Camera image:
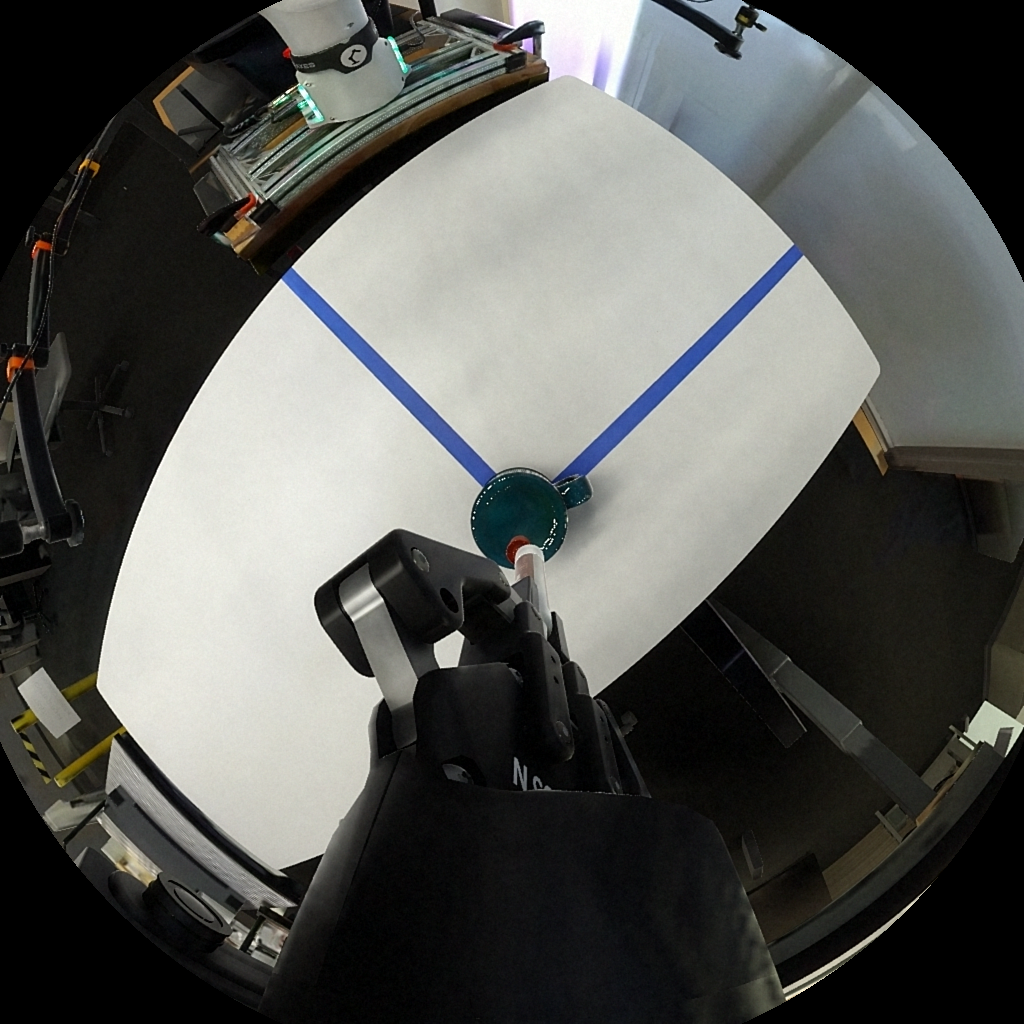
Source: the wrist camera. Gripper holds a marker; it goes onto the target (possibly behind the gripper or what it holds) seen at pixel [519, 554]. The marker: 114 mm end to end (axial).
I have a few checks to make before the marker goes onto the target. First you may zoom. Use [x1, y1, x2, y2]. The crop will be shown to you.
[480, 500, 580, 600]
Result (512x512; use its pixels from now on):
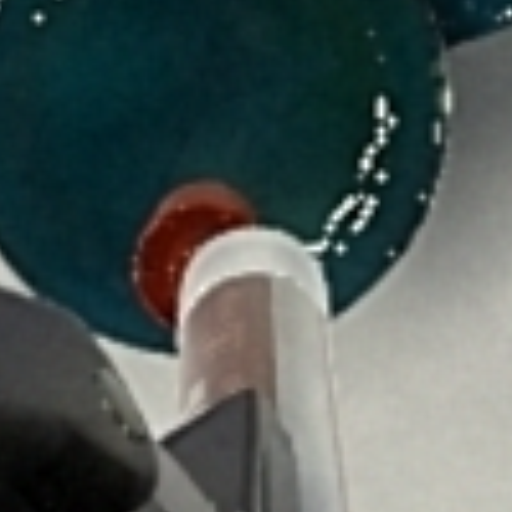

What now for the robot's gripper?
Tilt the marker's tail end 4° up in the image, pivoting on its leading end. Shift the marker 6.3 mm left and 0.9 mm down in the image. Then guide it straight on.

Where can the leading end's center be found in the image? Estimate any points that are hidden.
[253, 296]

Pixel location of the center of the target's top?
[203, 279]

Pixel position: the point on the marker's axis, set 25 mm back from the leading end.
[255, 368]

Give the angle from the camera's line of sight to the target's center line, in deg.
14°

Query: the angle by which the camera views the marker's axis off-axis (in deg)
19°

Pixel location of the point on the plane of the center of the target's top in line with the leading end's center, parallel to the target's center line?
[252, 273]

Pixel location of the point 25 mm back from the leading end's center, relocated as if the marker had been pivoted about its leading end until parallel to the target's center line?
[256, 351]
